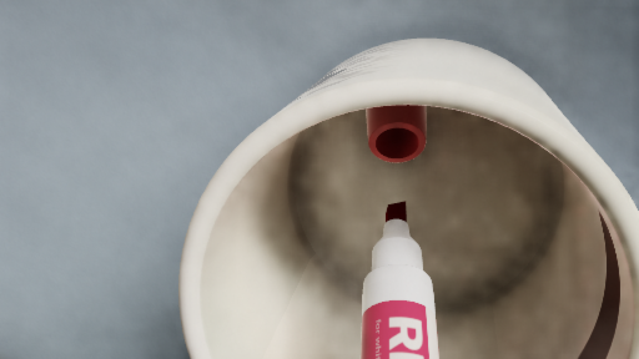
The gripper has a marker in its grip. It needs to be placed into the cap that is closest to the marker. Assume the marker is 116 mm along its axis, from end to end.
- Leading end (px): (397, 204)
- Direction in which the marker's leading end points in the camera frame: [0.06, -0.72, 0.70]
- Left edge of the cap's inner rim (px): (375, 144)
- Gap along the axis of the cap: 24.3 mm

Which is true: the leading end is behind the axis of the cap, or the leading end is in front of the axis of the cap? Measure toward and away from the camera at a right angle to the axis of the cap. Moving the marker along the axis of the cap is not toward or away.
In front
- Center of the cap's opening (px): (397, 143)
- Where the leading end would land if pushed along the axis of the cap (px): (395, 139)

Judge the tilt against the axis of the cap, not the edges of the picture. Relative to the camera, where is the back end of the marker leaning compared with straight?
Toward the camera

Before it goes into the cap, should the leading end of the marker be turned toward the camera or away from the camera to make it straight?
toward
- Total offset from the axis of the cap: 1.9 mm
